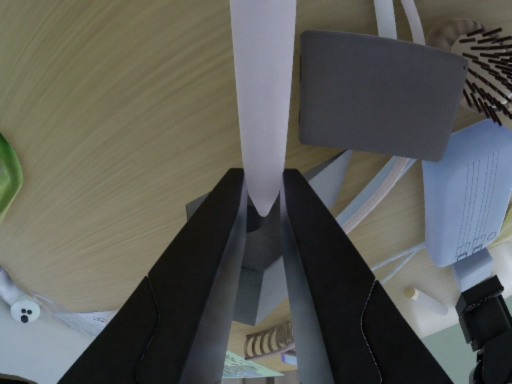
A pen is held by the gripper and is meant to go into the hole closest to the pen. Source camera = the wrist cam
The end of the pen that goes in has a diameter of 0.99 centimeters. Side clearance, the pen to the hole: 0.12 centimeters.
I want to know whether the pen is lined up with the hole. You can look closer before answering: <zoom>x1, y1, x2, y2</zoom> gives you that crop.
<zoom>170, 120, 340, 290</zoom>
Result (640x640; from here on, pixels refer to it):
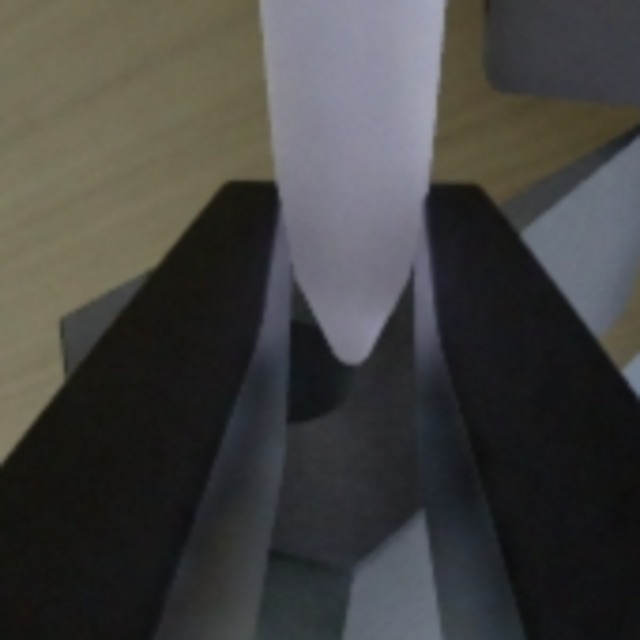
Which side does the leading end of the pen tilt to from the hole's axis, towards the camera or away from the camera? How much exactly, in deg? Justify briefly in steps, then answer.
If it were straight, the pen would be seen about 46° from end-on
It's seen about 31° from end-on
Its tail end leans 46 - 31 = 15° towards the camera, so its leading end points away from the camera
=> 15° away
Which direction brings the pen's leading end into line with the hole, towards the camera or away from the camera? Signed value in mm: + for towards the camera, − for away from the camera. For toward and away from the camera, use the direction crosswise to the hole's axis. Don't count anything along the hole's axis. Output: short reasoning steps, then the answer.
Leading end at (351,348), hole at (281,369)
Gap along the axis ≈ 2.3 mm
Pushed straight in, it lands at (349,367)
Its miss has a component of 6.9 px away from the camera
Scale that way ≈ 8.39 px/mm
Offset = 6.9 / 8.39 = 0.8 mm
=> 0.8
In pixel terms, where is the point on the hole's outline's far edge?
(287,319)
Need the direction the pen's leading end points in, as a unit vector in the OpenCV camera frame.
[0.02, 0.58, 0.81]
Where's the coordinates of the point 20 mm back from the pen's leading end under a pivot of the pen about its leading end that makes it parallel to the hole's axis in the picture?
(374,142)
